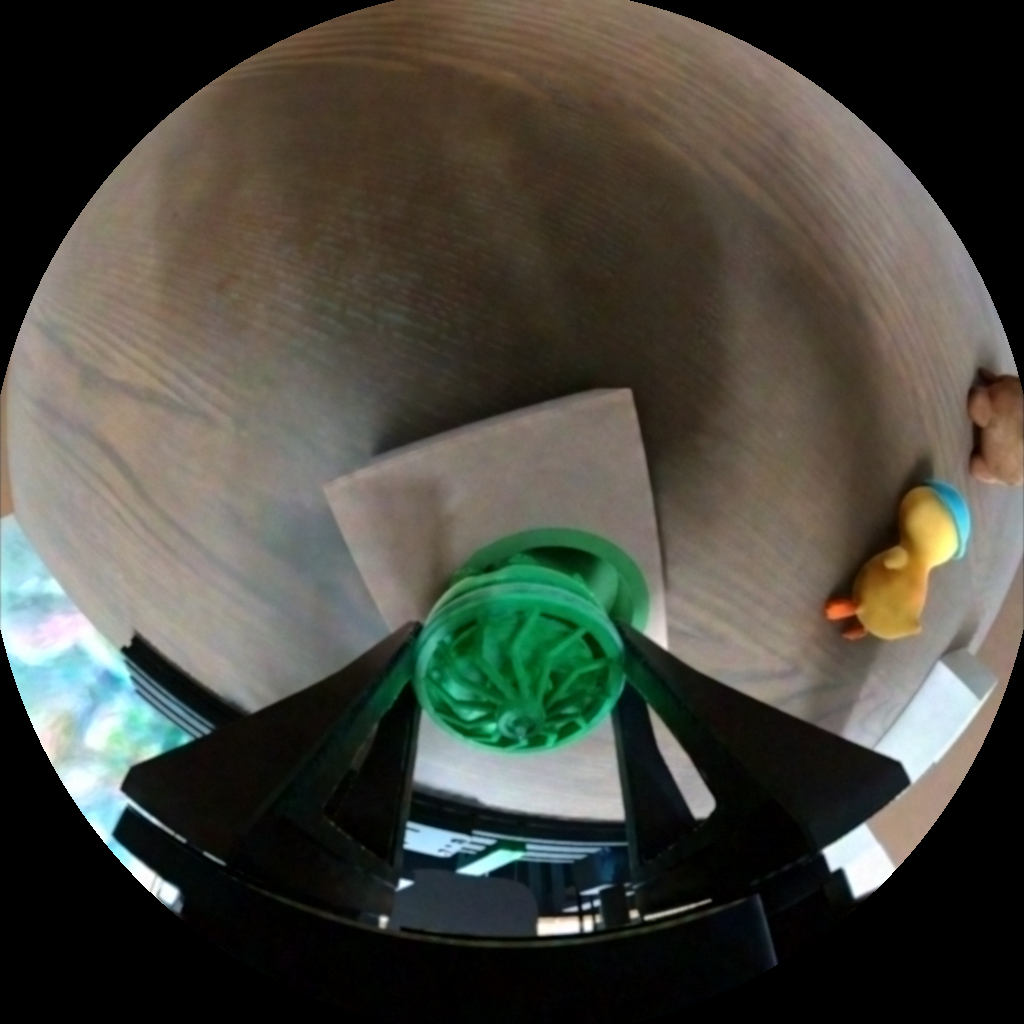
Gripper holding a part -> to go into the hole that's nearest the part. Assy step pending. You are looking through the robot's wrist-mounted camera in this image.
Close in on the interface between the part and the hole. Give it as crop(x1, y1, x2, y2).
crop(310, 350, 750, 790)
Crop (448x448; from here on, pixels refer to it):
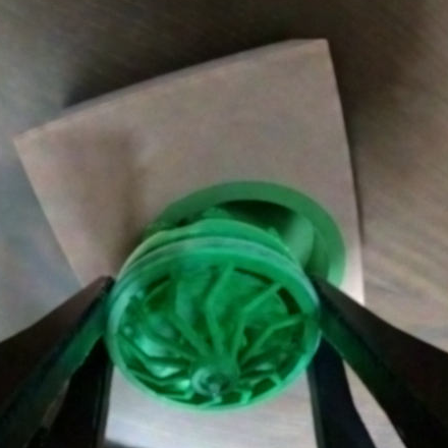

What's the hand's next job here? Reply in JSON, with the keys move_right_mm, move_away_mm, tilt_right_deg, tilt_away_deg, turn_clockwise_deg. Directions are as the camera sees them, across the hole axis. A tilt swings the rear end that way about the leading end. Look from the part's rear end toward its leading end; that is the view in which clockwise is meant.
{"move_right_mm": 9.2, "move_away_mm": 0.4, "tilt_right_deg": -1, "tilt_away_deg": 6, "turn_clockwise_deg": 0}
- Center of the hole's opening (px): (242, 280)
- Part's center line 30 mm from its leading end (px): (213, 364)
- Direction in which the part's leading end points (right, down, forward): [-0.01, -0.23, 0.97]
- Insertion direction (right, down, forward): [-0.01, -0.33, 0.94]
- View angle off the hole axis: 38°
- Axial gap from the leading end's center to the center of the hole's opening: 3.7 mm
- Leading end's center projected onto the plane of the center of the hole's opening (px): (210, 282)
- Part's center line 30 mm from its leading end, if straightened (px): (212, 373)
